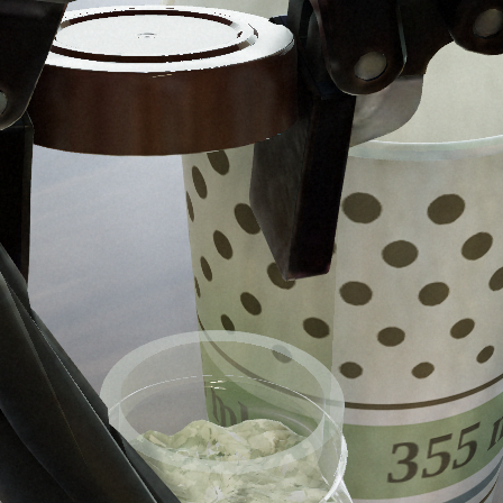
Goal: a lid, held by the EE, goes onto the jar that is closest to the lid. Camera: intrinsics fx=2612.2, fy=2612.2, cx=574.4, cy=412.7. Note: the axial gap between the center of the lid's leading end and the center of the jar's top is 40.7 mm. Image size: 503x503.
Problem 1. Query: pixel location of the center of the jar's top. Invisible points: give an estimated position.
[222, 399]
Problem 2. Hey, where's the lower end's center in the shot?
[149, 116]
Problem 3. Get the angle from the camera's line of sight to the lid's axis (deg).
75
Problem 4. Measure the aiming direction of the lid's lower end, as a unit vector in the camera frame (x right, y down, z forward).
[-0.02, 0.93, 0.37]
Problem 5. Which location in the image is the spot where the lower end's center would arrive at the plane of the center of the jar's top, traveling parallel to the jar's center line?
[144, 337]
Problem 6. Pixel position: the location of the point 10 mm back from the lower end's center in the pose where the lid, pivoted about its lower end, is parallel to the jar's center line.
[151, 58]
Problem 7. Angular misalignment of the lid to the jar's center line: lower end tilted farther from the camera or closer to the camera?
closer
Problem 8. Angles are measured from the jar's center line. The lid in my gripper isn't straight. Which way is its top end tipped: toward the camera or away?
Away from the camera.
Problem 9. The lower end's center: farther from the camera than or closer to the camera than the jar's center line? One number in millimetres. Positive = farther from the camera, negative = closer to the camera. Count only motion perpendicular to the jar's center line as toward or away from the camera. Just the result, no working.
16.0
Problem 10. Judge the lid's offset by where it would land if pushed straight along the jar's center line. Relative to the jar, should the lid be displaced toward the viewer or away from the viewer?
Toward the viewer
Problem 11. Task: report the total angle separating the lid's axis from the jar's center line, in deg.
15
